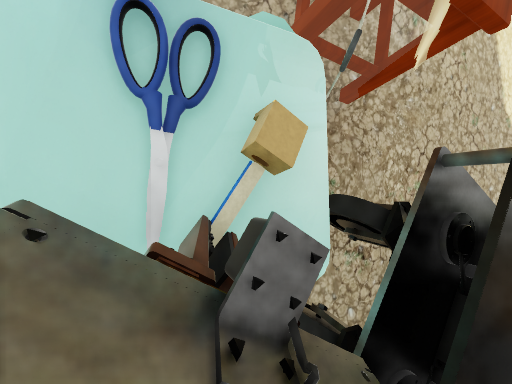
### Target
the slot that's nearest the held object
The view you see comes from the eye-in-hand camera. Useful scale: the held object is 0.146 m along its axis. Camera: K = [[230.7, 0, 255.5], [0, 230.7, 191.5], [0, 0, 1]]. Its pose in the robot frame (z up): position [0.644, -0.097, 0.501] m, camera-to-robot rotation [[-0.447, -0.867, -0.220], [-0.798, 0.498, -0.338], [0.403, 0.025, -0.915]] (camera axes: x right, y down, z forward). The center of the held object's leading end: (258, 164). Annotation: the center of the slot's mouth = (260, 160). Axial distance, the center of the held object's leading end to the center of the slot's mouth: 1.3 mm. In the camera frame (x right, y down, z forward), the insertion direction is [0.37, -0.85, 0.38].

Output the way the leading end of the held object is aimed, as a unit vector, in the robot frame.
[0.46, -0.88, 0.08]
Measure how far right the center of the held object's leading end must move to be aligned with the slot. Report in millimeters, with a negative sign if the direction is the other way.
0.2
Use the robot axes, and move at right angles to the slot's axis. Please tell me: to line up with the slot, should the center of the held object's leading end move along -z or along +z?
+z
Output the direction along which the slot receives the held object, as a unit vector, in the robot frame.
[0.48, -0.85, -0.22]
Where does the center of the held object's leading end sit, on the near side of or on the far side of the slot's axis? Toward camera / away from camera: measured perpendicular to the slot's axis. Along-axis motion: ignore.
Far side
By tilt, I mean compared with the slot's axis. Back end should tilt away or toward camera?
toward
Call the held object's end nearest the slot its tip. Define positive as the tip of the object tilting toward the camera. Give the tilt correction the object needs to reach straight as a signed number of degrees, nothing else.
-16
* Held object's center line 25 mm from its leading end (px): (239, 193)
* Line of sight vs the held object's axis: 77°
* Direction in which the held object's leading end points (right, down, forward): [0.53, -0.84, 0.12]
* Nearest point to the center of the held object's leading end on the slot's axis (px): (259, 162)
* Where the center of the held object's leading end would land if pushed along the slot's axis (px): (259, 162)
